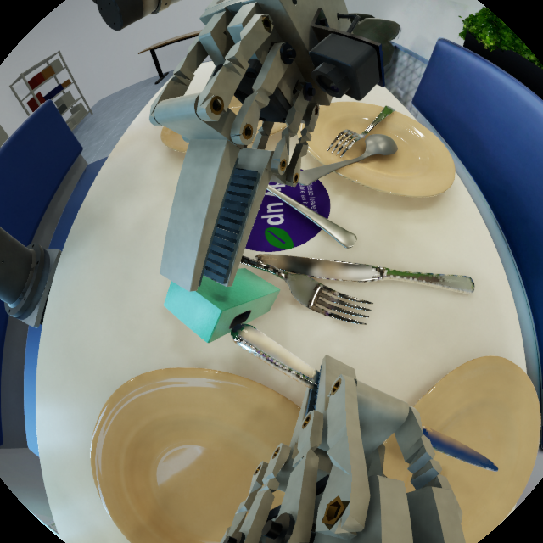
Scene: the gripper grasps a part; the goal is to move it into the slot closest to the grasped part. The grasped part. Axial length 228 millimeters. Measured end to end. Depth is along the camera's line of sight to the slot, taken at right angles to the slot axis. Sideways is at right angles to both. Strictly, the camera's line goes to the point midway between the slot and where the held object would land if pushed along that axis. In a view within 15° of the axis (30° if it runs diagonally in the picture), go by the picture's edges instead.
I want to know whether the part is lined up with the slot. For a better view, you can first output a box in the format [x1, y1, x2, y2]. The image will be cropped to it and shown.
[180, 260, 370, 450]
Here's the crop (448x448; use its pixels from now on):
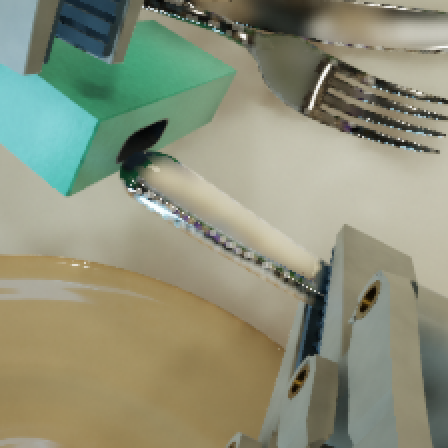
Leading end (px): (129, 159)
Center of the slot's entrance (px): (144, 139)
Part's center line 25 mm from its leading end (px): (211, 216)
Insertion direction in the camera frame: [-0.82, -0.48, 0.30]
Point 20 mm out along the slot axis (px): (207, 182)
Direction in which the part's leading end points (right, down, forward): [-0.82, -0.49, 0.29]
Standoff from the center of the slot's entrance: 0.0009 m
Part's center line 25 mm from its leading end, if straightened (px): (211, 216)
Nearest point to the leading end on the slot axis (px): (147, 141)
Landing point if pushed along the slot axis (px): (126, 157)

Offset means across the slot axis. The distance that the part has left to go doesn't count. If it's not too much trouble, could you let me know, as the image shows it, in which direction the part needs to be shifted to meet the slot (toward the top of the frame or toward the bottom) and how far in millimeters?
Toward the top of the frame, 6.4 mm

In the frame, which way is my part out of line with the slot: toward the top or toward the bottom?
bottom

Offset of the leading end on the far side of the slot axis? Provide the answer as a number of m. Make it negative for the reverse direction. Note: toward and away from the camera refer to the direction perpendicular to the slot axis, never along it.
-0.0034

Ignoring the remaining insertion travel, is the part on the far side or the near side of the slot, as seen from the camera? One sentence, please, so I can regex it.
It is on the near side.
